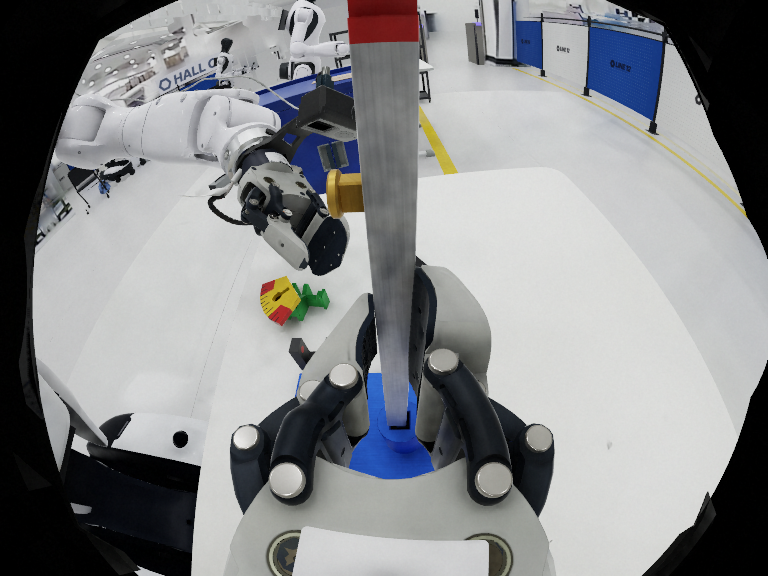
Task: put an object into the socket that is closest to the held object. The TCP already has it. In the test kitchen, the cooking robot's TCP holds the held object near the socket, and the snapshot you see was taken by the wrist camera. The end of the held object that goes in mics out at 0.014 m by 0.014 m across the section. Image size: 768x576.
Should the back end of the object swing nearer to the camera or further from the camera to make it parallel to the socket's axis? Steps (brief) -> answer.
If it were straight, the object would be seen about 21° from end-on
It's seen about 18° from end-on
Its back end leans 21 - 18 = 3° nearer to the camera, so its leading end points further from the camera
Final answer: Further

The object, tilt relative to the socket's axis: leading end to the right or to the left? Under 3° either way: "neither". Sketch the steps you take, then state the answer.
Leading end at (396, 417)
50 mm back along its center line: (396, 392)
If it were straight, that would be at (387, 390)
The difference has a component of 7.6 px to the right
At about 1.62 px/mm, that's 7.6 / 1.62 = 4.7 mm
Its back end leans asin(4.7 / 50) = 5° that way, so its leading end points to the left
Final answer: Left

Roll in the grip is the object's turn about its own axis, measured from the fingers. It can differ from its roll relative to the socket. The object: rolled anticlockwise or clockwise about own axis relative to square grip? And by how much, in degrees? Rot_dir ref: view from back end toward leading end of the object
1° anticlockwise

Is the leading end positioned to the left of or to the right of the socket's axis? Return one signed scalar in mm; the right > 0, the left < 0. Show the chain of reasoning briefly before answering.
Leading end at (396, 417), socket at (400, 420)
Gap along the axis ≈ 7.6 mm
Pushed straight in, it lands at (397, 420)
Its miss has a component of 2.2 px to the left
Scale that way ≈ 1.29 px/mm
Offset = 2.2 / 1.29 = 1.7 mm
Final answer: -1.7

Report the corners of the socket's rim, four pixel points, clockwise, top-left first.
(390, 411), (409, 411), (409, 429), (389, 429)

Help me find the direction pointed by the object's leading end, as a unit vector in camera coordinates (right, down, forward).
[0.04, 0.66, 0.75]

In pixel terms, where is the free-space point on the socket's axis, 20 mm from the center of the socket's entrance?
(397, 411)

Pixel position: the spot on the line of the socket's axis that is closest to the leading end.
(398, 417)
